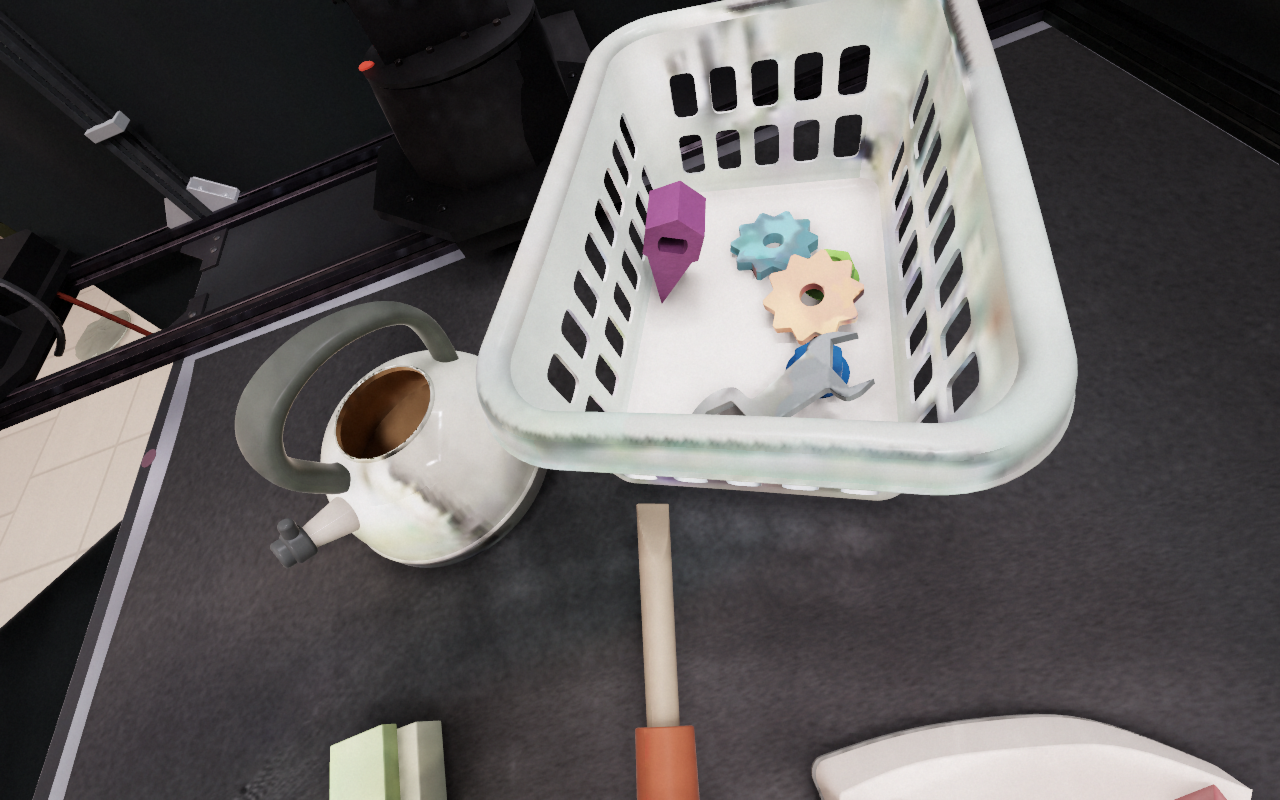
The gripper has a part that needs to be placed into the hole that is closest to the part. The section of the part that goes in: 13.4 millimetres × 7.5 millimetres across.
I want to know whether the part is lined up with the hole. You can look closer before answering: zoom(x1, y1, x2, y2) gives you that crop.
zoom(420, 180, 950, 710)
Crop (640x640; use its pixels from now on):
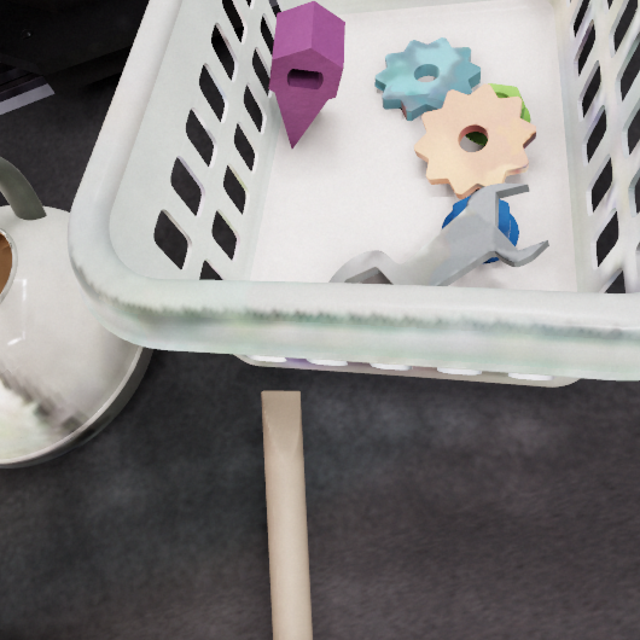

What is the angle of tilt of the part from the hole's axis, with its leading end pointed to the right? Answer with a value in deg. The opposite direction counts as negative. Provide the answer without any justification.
-6.8

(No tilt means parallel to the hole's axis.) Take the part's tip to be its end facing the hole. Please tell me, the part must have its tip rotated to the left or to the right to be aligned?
To the right.

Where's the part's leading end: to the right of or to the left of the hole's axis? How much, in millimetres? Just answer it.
left, 0.4 mm

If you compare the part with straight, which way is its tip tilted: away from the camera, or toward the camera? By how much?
Away from the camera, 2.7 degrees

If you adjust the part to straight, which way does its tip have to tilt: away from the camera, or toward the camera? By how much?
Toward the camera, 2.7 degrees
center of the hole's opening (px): [305, 79]
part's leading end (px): [280, 391]
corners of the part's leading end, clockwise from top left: [261, 389], [300, 390], [299, 393], [260, 393]
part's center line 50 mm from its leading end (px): [288, 551]
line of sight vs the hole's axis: 44.0 deg
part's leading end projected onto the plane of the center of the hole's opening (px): [304, 76]
